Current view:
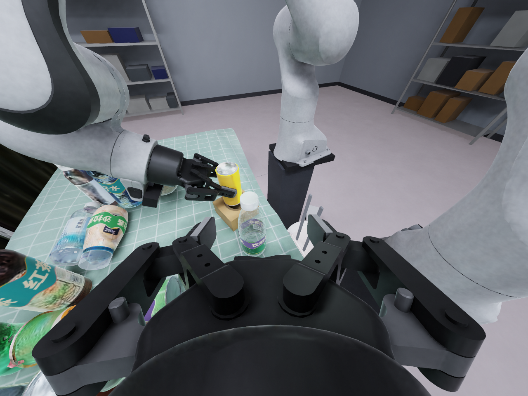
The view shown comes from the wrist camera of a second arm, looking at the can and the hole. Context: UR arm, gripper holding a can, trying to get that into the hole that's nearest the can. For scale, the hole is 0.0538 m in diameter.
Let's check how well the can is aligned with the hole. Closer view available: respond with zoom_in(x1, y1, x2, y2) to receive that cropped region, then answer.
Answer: zoom_in(180, 150, 280, 250)
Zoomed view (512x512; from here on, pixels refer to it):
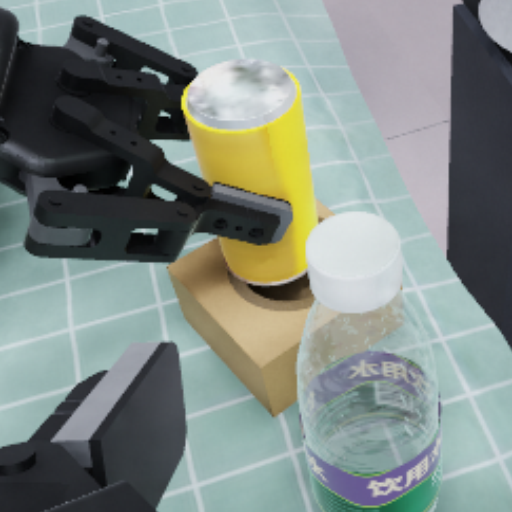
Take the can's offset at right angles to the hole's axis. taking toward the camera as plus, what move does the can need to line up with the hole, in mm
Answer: +7 mm
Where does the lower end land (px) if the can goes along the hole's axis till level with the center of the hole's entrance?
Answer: (273, 253)
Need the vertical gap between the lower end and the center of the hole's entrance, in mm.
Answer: 3
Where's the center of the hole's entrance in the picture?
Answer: (292, 260)
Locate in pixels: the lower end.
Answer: (272, 249)
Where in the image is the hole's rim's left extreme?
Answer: (239, 270)
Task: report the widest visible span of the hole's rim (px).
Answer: 106
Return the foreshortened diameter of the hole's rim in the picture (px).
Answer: 77
